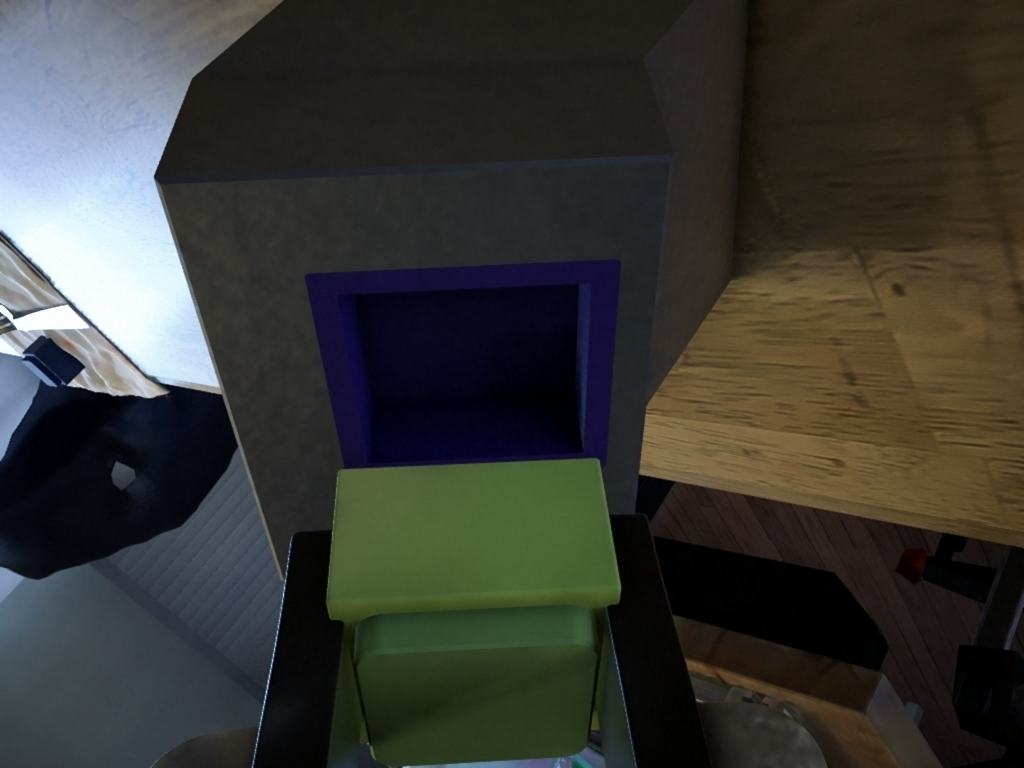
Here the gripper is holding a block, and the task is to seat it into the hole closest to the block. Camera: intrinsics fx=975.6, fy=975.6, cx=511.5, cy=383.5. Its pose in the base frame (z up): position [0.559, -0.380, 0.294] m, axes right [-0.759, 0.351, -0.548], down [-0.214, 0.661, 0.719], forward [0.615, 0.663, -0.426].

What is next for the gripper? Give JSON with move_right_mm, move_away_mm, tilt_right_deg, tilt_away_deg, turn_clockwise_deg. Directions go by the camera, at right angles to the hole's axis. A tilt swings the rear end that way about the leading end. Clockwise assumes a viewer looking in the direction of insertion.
{"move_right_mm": 0.4, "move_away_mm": 0.1, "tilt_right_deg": -1, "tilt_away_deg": 1, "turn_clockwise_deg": -1}
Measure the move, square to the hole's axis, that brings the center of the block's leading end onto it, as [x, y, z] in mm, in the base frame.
[-0.3, 0.2, -0.2]
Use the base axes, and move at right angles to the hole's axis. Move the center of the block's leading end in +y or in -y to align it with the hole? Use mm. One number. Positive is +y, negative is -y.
+0.2
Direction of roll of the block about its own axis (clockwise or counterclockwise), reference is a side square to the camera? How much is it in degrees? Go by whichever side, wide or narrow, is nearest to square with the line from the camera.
0.0°
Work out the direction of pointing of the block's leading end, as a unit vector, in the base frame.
[0.64, 0.01, -0.77]
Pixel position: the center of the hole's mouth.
(470, 380)
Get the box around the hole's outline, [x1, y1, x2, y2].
[337, 283, 591, 463]
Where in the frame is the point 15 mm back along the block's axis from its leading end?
(476, 642)
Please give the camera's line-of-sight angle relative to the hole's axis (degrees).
43.8
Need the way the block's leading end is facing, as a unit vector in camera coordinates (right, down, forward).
[-0.06, -0.68, 0.73]
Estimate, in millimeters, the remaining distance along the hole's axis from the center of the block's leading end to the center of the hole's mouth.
31.1 mm
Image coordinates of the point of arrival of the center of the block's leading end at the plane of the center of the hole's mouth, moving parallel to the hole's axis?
(467, 380)
